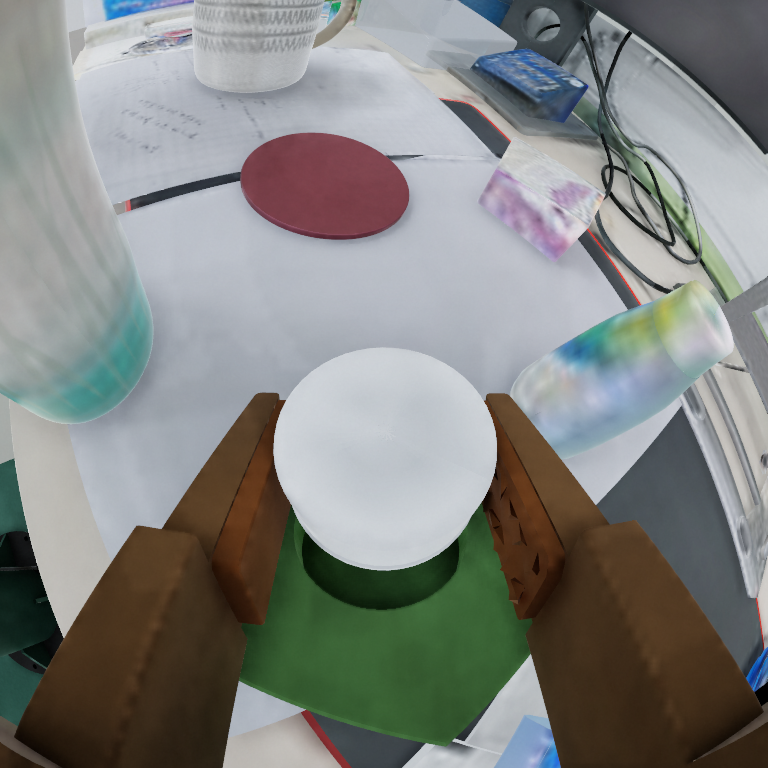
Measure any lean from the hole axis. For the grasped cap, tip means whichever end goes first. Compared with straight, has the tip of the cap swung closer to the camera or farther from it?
farther
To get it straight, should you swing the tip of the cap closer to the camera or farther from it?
closer
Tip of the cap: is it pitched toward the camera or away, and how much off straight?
Away, 14°
